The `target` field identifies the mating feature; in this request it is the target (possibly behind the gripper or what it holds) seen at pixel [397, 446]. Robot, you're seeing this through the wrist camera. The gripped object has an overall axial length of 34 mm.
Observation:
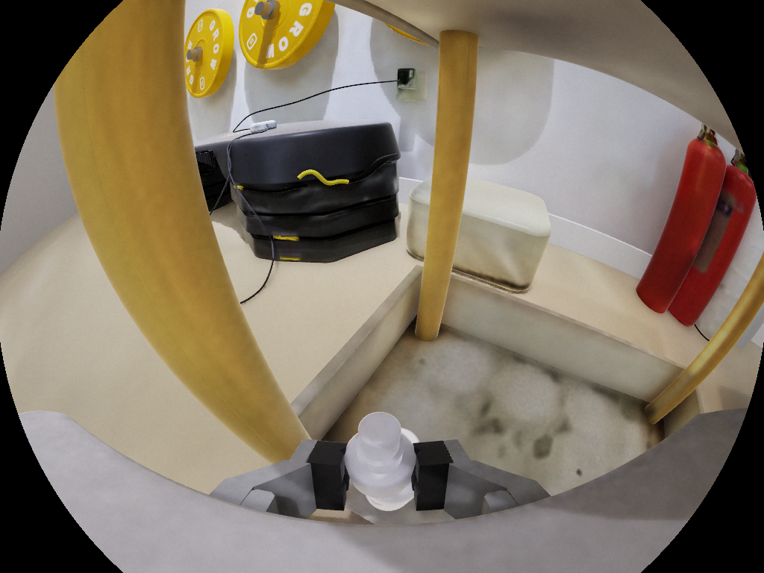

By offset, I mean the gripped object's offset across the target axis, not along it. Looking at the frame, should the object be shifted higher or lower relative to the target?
Higher
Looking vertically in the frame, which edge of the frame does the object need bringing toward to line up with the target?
The top edge
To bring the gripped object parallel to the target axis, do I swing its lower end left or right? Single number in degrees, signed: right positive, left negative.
-0.4
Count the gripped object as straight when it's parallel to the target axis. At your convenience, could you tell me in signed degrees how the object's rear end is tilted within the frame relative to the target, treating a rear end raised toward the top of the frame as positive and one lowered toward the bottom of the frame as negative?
+6.4°
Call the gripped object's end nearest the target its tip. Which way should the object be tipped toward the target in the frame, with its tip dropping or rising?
rising
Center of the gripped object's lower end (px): (380, 469)
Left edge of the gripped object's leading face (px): (348, 468)
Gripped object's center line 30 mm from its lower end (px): (379, 434)
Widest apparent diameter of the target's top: 44 px
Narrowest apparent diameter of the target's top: 40 px
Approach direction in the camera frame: [-0.01, 0.78, 0.63]
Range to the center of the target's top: 10.4 cm
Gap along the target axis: 3 mm
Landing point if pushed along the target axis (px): (380, 470)
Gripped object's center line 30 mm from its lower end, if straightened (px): (380, 446)
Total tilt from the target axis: 6.4°
